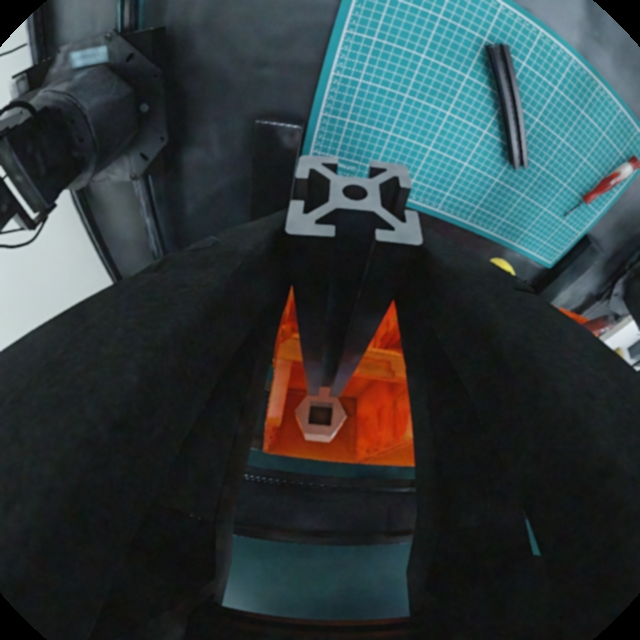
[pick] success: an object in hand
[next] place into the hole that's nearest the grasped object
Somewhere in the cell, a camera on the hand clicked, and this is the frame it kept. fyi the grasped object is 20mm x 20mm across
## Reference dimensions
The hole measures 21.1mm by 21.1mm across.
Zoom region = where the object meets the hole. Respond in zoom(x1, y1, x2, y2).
zoom(240, 270, 430, 460)
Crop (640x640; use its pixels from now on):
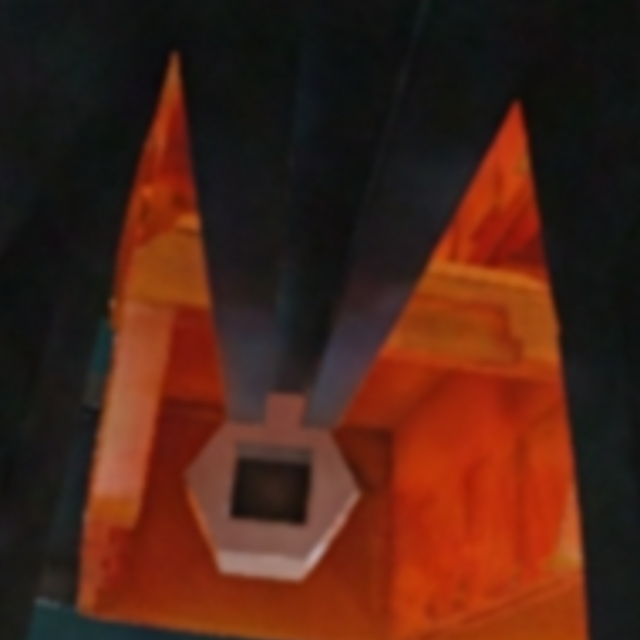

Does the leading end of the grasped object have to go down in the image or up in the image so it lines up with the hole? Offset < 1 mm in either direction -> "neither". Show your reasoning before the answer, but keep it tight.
Leading end at [285, 372], hole at [271, 482]
Gap along the axis ≈ 84.4 mm
Pushed straight in, it lands at [272, 482]
Its miss has a component of 0.2 px up in the image
Scale that way ≈ 3.71 px/mm
Offset = 0.2 / 3.71 = 0.1 mm
=> neither

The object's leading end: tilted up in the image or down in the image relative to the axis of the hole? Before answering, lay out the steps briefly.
Leading end at [285, 372]
50 mm back along its center line: [299, 292]
If it were straight, that would be at [300, 243]
The difference has a component of 47.1 px down in the image
At about 6.86 px/mm, that's 47.1 / 6.86 = 6.9 mm
Its tail end leans asin(6.9 / 50) = 8° that way, so its leading end points up in the image
=> up

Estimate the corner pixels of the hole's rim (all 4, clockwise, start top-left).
[235, 439], [315, 447], [308, 525], [225, 517]

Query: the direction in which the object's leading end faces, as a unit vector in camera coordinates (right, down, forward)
[-0.02, 0.41, 0.91]

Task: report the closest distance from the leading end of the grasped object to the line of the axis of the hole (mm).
0.2
